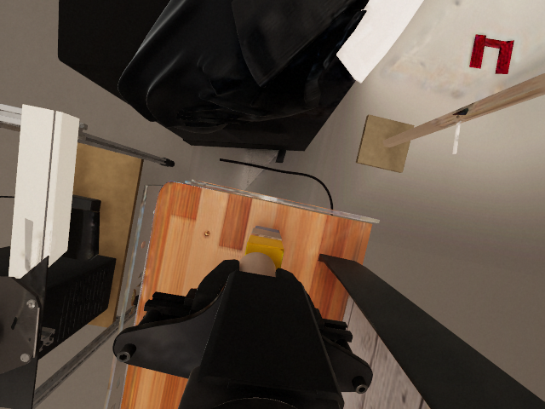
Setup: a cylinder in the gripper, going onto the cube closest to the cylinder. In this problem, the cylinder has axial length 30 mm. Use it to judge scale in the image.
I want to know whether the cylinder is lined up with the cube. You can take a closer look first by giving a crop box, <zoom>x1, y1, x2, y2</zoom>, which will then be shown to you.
<zoom>200, 210, 300, 310</zoom>
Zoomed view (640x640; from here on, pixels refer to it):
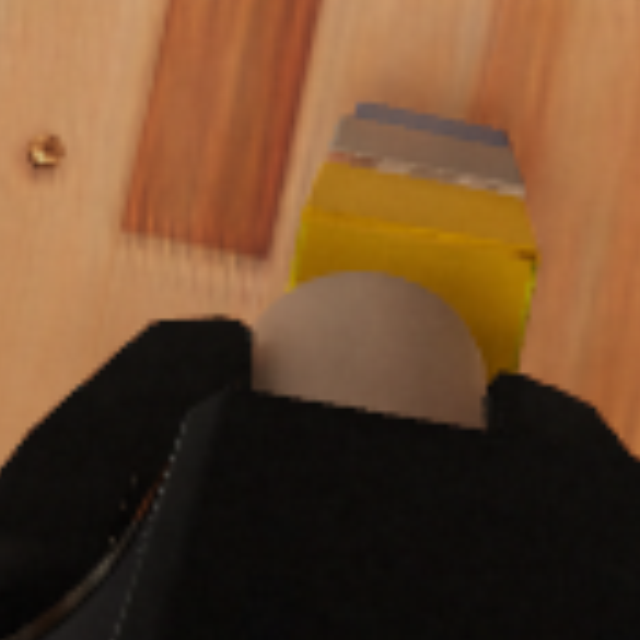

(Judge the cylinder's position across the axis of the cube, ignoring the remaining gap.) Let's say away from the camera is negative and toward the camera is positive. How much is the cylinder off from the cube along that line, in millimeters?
-3.2 mm

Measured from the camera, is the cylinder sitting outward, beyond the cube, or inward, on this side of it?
Outward

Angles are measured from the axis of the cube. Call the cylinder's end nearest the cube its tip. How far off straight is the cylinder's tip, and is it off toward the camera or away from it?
9.1°, toward the camera

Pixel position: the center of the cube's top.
(401, 343)

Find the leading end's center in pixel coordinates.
(359, 382)

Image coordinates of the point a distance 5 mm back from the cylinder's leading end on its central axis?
(357, 405)

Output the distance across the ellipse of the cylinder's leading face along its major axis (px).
250

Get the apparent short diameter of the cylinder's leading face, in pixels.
223

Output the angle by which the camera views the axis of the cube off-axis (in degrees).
19.8

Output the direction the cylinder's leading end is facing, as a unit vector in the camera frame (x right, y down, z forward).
[-0.03, -0.22, 0.97]

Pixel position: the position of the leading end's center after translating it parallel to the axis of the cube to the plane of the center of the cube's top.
(361, 366)
